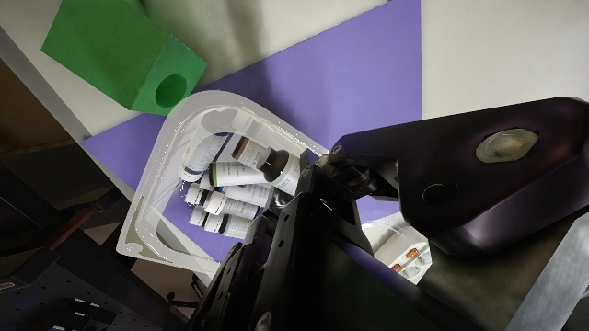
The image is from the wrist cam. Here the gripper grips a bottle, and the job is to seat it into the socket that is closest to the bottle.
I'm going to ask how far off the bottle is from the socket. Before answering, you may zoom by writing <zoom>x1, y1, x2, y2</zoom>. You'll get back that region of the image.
<zoom>90, 0, 380, 290</zoom>
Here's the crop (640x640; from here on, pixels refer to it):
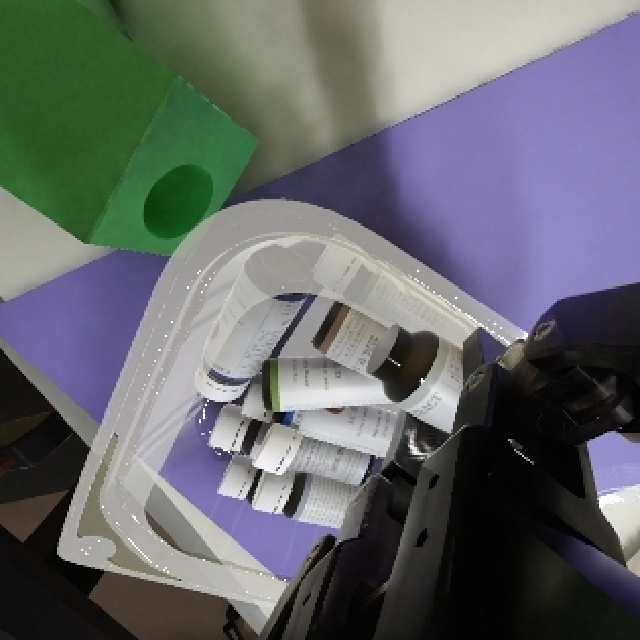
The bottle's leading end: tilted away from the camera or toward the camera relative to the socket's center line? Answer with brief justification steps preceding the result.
If it were straight, the bottle would be seen about 86° from end-on
It's seen about 106° from end-on
Its tail end leans 106 - 86 = 20° away from the camera, so its leading end points toward the camera
=> toward
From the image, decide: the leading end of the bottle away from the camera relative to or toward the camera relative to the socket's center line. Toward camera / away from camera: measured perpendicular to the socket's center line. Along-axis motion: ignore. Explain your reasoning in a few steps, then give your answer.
Leading end at x=382, y=348, socket at x=181, y=202
Gap along the axis ≈ 73.8 mm
Pushed straight in, it lands at x=149, y=185
Its miss has a component of 35.3 px toward the camera
Scale that way ≈ 2.6 px/mm
Offset = 35.3 / 2.6 = 13.6 mm
=> toward
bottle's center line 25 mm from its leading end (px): x=451, y=390
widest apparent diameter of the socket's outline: 85 px
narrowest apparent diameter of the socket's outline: 58 px
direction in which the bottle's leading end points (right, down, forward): [-0.76, -0.49, -0.42]
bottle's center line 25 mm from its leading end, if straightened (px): x=455, y=399
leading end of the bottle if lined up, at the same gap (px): x=387, y=347
